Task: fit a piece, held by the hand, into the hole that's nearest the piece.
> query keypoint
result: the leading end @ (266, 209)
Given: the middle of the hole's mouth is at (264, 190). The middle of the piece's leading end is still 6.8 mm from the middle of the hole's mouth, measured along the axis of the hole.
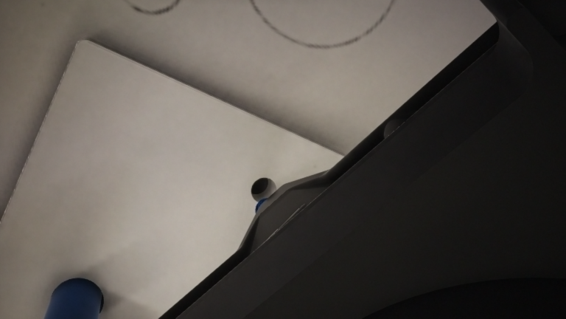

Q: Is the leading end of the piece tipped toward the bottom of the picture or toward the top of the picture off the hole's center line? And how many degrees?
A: Can't tell exactly from this view: somewhere between 20 deg up and 14 deg down. I'd look again from closer, or from another side.
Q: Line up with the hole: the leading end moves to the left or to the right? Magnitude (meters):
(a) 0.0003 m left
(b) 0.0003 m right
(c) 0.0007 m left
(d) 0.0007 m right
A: d
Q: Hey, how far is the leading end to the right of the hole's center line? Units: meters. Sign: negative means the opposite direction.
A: -0.0007
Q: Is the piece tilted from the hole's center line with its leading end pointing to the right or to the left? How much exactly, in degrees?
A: Hard to tell from this view: probably between 20 deg left and 13 deg right. I'd look again from closer, or from another side.
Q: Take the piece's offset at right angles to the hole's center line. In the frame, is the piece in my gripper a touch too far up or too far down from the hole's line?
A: down
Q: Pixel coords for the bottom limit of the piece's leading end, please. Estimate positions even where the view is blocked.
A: (266, 222)
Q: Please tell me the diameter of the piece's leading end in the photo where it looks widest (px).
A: 24 px
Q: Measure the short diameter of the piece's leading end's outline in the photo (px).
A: 23 px
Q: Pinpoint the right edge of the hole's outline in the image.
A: (276, 189)
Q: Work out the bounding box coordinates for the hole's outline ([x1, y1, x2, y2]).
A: [251, 178, 276, 203]
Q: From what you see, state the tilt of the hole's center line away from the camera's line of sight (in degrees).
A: 17 deg
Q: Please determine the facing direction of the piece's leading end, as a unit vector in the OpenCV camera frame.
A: [-0.31, -0.01, 0.95]
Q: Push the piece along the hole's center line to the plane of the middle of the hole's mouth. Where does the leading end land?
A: (262, 205)
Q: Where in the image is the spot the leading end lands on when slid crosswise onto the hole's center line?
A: (268, 194)
